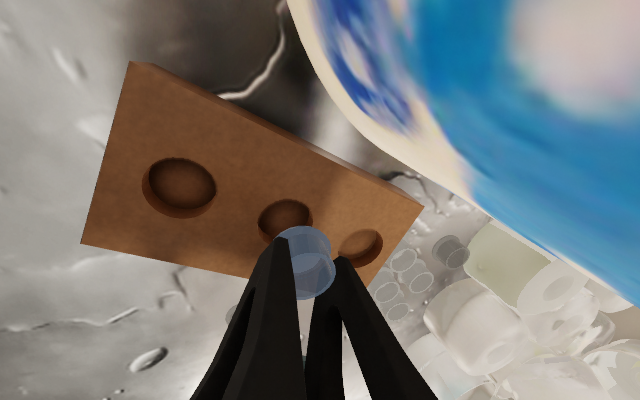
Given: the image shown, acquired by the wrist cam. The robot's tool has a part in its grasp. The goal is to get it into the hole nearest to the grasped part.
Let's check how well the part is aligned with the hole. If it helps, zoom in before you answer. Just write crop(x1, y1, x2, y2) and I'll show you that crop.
crop(190, 180, 330, 320)
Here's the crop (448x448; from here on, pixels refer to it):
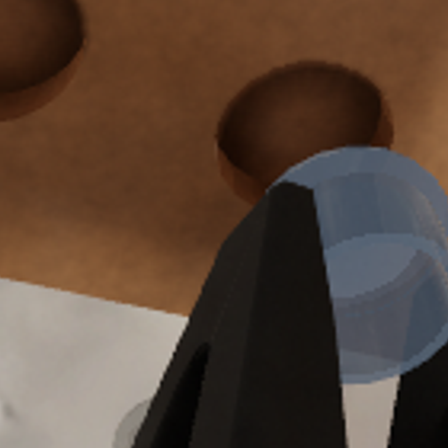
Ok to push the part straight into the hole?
No. Shift the part 2 mm to the left and 3 mm away from the viewer. Then slide it straight in.
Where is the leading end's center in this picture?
[349, 230]
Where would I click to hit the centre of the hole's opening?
[306, 141]
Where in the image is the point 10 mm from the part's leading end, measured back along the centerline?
[366, 291]
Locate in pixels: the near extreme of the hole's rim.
[283, 65]
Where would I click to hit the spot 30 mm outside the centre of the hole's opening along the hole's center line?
[347, 287]
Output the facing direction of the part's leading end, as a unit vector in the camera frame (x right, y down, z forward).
[-0.25, -0.44, 0.87]
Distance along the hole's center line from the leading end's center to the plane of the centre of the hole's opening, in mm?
25 mm
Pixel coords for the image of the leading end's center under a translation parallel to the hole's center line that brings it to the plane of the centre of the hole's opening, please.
[314, 119]
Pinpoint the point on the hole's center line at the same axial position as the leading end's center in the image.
[339, 256]
